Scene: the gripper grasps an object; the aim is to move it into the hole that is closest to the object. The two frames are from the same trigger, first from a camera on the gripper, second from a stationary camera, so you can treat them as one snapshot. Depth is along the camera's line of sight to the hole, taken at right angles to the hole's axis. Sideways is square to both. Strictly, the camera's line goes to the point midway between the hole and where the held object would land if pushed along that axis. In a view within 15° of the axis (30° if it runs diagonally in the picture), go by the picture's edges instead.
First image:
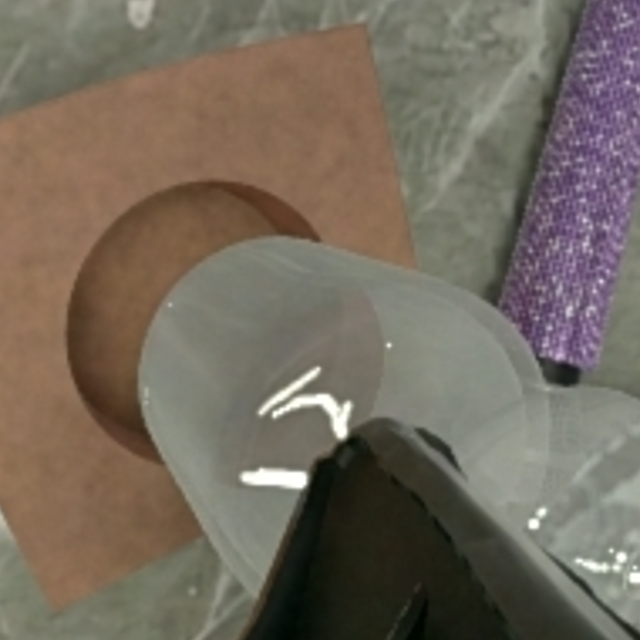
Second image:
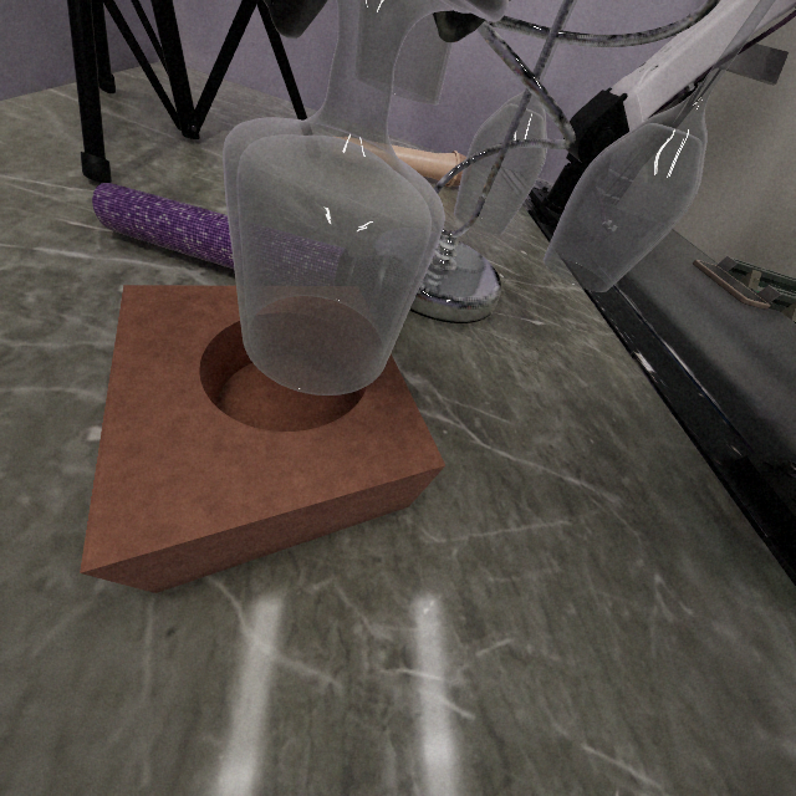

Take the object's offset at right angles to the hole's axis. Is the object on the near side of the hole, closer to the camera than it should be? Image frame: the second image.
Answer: No

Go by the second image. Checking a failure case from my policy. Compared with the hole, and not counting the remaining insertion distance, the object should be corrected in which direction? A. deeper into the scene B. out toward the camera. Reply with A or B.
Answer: B

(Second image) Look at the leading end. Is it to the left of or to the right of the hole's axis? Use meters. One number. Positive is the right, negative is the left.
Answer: 0.0128

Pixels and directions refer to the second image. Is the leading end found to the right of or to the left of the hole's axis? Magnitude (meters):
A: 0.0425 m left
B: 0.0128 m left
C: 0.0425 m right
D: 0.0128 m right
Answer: D

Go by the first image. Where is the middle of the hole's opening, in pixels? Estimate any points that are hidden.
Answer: (210, 327)

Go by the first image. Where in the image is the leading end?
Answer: (271, 371)

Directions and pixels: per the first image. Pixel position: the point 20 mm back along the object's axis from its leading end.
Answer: (299, 393)

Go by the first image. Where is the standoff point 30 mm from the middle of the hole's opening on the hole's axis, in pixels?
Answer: (248, 347)

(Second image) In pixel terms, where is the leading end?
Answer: (320, 339)

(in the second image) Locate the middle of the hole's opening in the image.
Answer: (291, 363)

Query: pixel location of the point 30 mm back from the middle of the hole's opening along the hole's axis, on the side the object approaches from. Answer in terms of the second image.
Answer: (290, 309)

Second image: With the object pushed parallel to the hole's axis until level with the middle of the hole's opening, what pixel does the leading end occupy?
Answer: (320, 344)

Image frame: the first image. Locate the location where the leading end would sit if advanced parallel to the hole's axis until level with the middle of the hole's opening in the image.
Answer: (266, 369)
